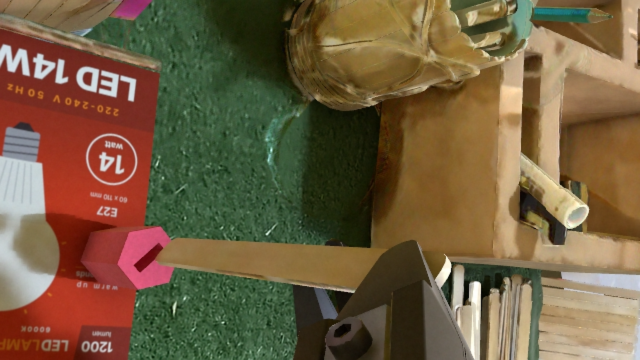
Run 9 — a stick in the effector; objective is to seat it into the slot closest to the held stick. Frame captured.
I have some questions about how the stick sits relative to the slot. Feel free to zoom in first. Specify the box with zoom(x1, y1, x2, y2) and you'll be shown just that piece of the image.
zoom(120, 200, 240, 320)
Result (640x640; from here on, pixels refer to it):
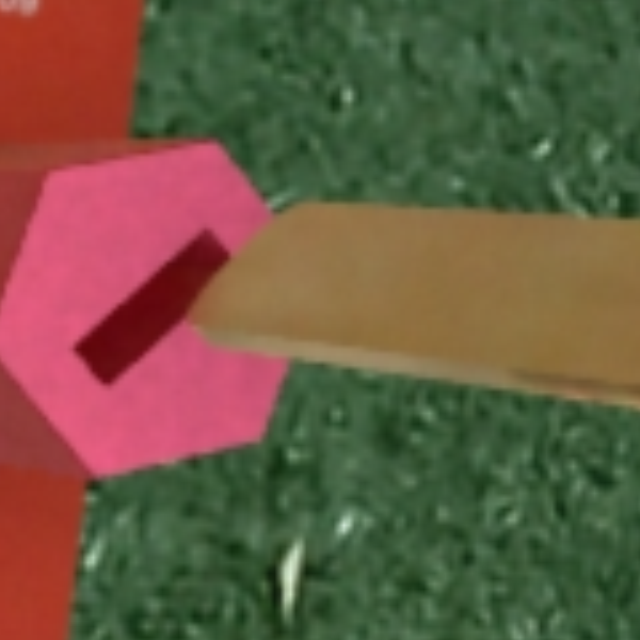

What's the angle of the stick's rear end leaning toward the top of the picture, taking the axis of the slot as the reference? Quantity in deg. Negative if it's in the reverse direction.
-1

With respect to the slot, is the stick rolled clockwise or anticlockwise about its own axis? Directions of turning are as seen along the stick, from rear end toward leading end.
Anticlockwise

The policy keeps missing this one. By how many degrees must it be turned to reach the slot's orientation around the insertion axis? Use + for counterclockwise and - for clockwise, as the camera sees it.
-6°
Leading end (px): [239, 272]
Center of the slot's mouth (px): [157, 307]
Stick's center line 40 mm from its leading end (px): [545, 302]
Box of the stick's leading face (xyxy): [177, 208, 300, 338]
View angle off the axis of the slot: 22 degrees
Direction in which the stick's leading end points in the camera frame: [-0.57, 0.05, 0.82]
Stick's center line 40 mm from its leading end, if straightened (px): [557, 287]
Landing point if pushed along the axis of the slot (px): [133, 267]
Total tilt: 1 degree
